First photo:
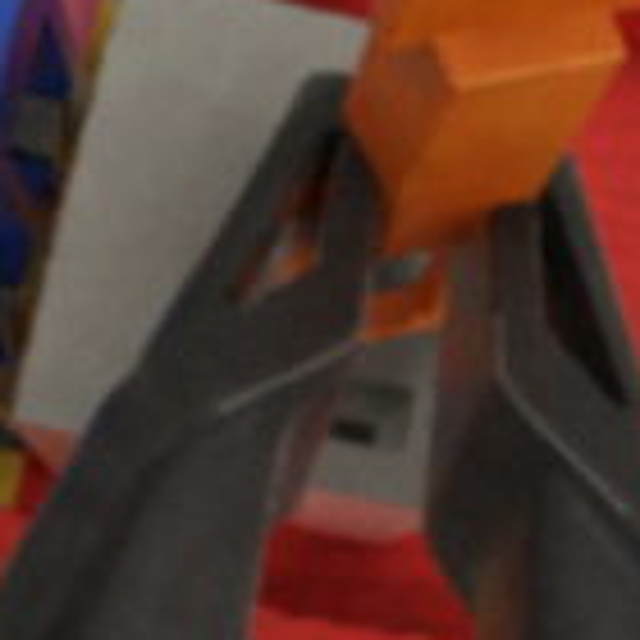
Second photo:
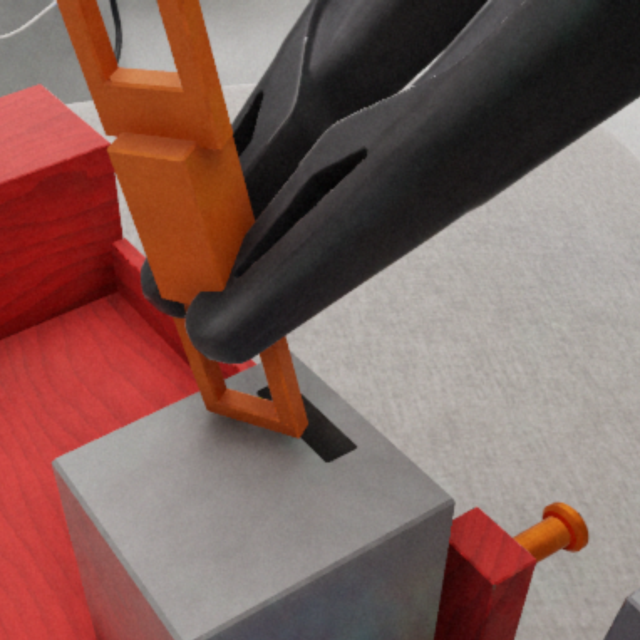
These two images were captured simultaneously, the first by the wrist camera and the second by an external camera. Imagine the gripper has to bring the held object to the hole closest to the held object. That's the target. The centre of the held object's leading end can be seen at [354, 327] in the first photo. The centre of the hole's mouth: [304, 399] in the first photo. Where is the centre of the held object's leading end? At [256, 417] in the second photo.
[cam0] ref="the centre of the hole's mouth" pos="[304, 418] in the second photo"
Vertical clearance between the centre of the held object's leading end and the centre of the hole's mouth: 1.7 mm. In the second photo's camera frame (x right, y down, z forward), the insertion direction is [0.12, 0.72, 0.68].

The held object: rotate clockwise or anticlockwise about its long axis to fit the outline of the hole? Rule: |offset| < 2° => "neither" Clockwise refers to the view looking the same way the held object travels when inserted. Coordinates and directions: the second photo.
clockwise
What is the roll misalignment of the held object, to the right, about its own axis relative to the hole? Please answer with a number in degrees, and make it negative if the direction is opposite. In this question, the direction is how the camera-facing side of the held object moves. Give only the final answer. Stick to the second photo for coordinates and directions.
27
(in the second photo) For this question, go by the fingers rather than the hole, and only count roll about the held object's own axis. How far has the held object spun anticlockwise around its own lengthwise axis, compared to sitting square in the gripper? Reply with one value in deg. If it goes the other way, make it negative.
28
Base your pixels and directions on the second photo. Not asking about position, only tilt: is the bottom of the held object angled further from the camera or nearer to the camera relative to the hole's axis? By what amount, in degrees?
further, 5°
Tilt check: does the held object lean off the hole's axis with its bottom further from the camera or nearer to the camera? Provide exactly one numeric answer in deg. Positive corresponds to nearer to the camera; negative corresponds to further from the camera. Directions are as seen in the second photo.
-5
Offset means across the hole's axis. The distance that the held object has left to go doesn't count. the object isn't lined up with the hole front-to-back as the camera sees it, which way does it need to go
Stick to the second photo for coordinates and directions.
back, away from the camera
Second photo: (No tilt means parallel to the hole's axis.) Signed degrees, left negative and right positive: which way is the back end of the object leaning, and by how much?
-10°
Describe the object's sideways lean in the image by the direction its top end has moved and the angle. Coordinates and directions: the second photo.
Left, 10°
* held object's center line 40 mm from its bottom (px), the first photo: [479, 70]
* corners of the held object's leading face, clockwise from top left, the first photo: [258, 330], [436, 290], [448, 324], [269, 365]
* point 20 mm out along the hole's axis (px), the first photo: [330, 358]
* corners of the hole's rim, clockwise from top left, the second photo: [254, 392], [284, 377], [358, 447], [327, 463]
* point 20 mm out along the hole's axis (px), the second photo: [304, 305]
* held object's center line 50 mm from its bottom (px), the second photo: [158, 107]
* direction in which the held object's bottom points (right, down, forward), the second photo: [0.29, 0.65, 0.71]
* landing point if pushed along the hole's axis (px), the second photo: [256, 426]
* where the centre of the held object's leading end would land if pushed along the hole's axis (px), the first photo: [352, 331]
